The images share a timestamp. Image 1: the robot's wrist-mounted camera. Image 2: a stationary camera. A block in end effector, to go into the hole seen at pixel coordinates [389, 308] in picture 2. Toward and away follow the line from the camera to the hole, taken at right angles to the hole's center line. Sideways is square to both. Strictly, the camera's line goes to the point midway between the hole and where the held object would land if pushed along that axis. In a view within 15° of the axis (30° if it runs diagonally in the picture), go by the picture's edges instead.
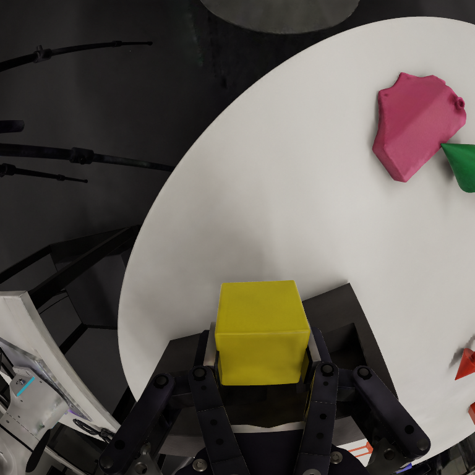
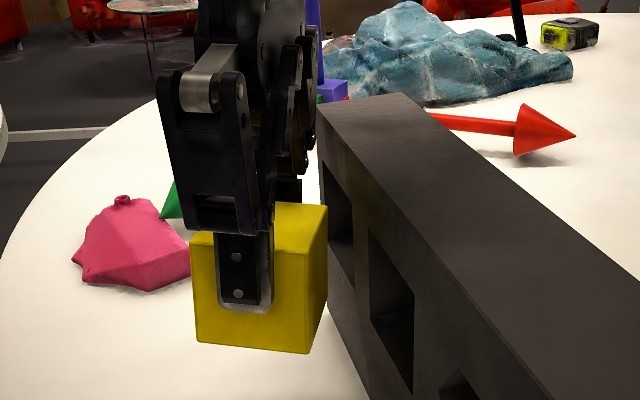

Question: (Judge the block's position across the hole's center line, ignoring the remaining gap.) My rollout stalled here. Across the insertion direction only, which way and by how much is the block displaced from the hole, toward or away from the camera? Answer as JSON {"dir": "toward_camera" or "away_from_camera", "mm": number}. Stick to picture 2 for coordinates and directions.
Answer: {"dir": "away_from_camera", "mm": 20.1}
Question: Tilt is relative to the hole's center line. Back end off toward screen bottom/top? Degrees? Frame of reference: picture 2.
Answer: Toward screen top, 17.7°
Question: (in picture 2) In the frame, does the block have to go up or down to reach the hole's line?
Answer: It has to go down in the frame.
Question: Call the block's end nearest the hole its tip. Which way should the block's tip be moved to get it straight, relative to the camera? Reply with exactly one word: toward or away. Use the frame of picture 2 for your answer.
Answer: away
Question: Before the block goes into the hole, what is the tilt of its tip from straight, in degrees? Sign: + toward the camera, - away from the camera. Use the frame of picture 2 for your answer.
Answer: +19.0°
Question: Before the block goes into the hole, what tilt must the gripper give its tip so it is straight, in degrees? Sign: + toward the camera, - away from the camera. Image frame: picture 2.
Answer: -19.0°
